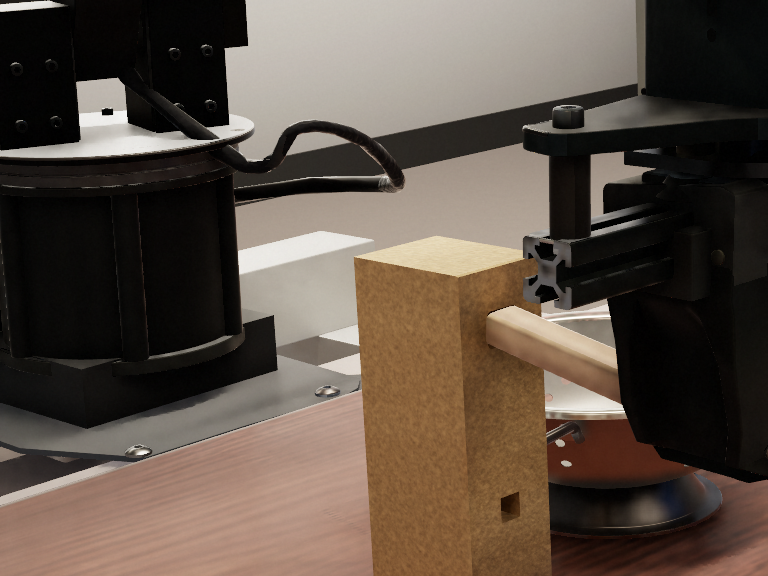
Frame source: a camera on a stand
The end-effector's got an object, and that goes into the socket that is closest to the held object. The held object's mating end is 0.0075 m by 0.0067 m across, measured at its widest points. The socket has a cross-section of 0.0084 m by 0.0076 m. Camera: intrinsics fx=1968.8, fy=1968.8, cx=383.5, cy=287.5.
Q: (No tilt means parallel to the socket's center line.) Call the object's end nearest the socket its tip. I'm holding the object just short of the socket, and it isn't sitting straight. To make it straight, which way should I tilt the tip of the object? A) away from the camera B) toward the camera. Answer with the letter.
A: A
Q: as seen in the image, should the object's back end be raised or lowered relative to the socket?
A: it should be raised.
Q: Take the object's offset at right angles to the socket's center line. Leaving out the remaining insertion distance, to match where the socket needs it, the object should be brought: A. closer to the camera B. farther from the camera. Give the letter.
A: B
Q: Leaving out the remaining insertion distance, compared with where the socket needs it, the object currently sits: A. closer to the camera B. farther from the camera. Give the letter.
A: A
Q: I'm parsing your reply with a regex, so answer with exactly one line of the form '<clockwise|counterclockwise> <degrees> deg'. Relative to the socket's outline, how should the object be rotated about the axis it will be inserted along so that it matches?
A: clockwise 4.7 deg
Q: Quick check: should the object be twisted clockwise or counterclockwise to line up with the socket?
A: clockwise
